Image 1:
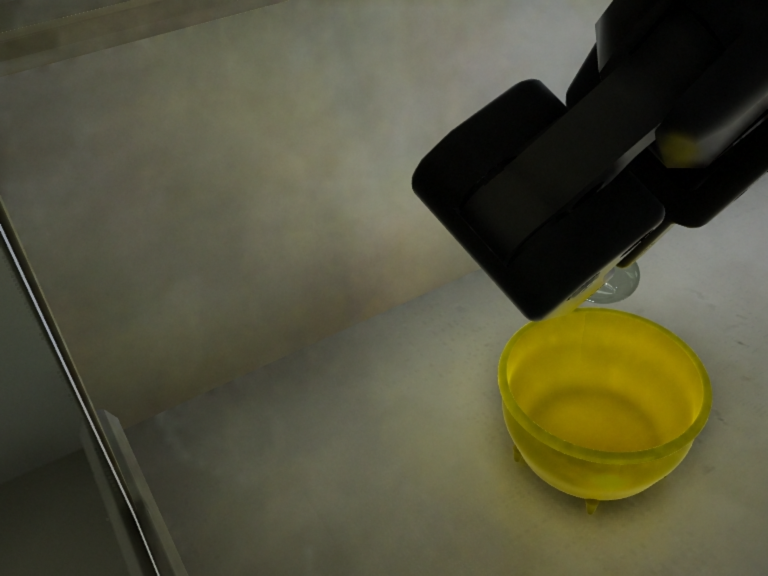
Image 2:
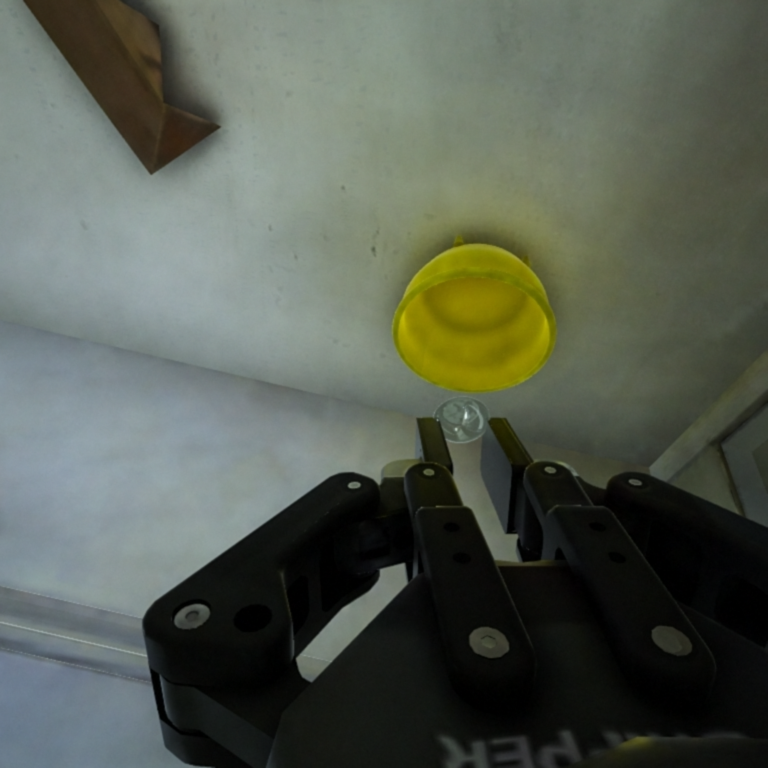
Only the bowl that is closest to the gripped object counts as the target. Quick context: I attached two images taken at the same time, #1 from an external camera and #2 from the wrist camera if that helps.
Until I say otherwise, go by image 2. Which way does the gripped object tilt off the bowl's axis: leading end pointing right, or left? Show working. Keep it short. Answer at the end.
Leading end at (460, 411)
10 mm back along its center line: (463, 435)
If it were straight, that would be at (458, 435)
The difference has a component of 5.6 px right
At about 3.14 px/mm, that's 5.6 / 3.14 = 1.8 mm
Its back end leans asin(1.8 / 10) = 10° that way, so its leading end points left
Answer: Left

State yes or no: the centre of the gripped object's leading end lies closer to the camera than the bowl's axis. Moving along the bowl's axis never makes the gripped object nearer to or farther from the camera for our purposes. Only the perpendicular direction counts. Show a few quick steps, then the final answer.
Image 2: leading end at (460, 411), bowl at (471, 339)
Image 1: leading end at (600, 282), bowl at (602, 374)
Let g be the gap along the axis, d the offset away from image 2's camera, and s the offset to the right in image 2
s ≈ -1.7 mm
In image 2 it looks 24.3 mm out along the axis: 0.67 g + 0.74 d = 24.3
In image 1 it looks -4.4 mm across the axis (right is positive): -0.87 d - 0.49 s = -4.4
Solving: g = 29.6 mm, d = 6.0 mm
Answer: No

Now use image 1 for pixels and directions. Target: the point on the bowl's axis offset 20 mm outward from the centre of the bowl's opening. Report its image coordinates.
(611, 323)

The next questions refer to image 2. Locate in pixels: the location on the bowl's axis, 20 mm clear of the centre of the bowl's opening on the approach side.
(468, 379)

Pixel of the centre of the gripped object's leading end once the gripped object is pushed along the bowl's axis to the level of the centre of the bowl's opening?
(465, 351)

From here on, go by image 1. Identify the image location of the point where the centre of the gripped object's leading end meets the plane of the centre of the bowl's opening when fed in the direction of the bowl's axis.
(588, 361)
